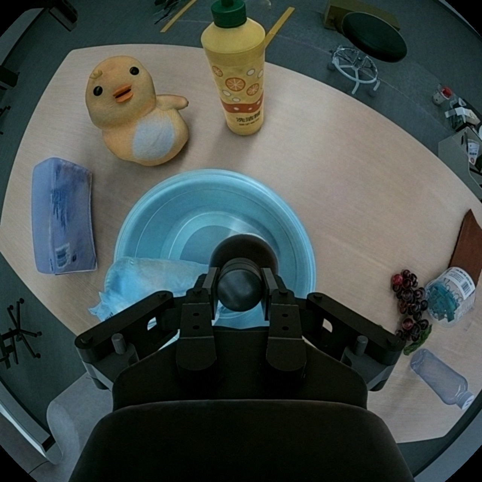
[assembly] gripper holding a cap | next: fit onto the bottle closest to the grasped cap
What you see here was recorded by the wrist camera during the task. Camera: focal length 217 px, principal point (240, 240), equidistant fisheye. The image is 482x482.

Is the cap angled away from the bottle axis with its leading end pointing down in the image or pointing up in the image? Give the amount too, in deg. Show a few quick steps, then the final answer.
Leading end at (239, 282)
10 mm back along its center line: (239, 287)
If it were straight, that would be at (238, 286)
The difference has a component of 1.2 px down in the image
At about 1.45 px/mm, that's 1.2 / 1.45 = 0.8 mm
Its tail end leans asin(0.8 / 10) = 5° that way, so its leading end points up in the image
Answer: 5° up
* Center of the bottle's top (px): (240, 278)
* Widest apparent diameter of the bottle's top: 43 px
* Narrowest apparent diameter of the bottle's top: 41 px
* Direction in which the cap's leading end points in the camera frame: [0.00, -0.14, 0.99]
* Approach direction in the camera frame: [0.08, -0.06, 1.00]
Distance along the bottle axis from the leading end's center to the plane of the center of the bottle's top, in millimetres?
Unclear from nearly end-on: about 5 to 23 mm. A side view would help.
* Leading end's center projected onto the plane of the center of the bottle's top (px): (241, 279)
